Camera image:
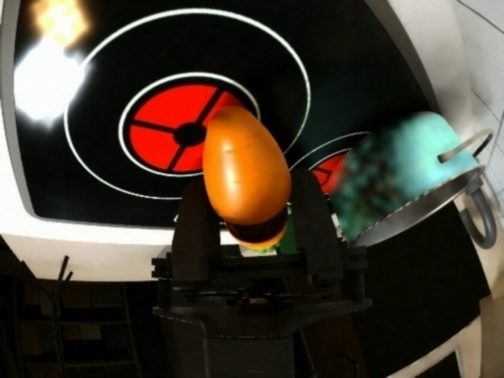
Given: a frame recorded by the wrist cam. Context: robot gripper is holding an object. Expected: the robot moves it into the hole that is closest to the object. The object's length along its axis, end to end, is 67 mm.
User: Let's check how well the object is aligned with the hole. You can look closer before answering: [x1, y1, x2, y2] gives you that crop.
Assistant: [140, 90, 350, 300]
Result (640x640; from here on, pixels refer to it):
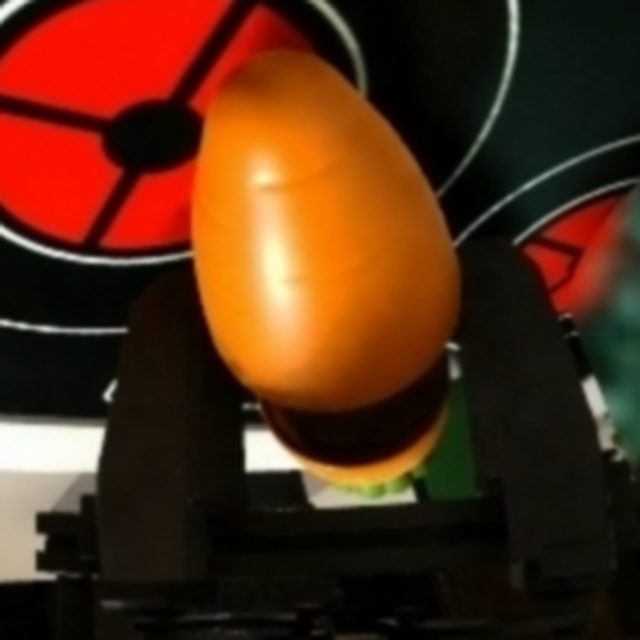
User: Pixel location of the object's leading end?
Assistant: [355, 361]
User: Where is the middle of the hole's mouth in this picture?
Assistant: [350, 373]
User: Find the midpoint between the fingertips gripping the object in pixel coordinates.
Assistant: [339, 278]
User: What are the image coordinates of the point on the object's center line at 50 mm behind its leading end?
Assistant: [299, 174]
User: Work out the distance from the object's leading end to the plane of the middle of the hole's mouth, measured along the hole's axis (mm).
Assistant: 10 mm
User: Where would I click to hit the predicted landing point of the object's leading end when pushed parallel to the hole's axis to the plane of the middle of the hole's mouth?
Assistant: [362, 381]
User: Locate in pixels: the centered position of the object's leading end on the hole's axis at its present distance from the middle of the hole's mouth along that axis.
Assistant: [342, 353]
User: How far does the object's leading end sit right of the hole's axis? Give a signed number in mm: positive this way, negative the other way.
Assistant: 2
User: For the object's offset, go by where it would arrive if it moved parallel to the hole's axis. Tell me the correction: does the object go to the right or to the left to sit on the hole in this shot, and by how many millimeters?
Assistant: To the left, 2 millimeters
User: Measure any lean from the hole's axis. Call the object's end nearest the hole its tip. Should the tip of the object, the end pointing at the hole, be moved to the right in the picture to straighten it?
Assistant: Yes
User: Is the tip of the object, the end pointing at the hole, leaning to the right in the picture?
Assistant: No
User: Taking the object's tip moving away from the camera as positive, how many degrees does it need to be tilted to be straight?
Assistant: 2.9°
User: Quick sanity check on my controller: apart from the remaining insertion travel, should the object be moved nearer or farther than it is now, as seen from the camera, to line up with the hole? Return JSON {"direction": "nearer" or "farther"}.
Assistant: {"direction": "farther"}
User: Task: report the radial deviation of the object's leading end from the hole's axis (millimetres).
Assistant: 3 mm
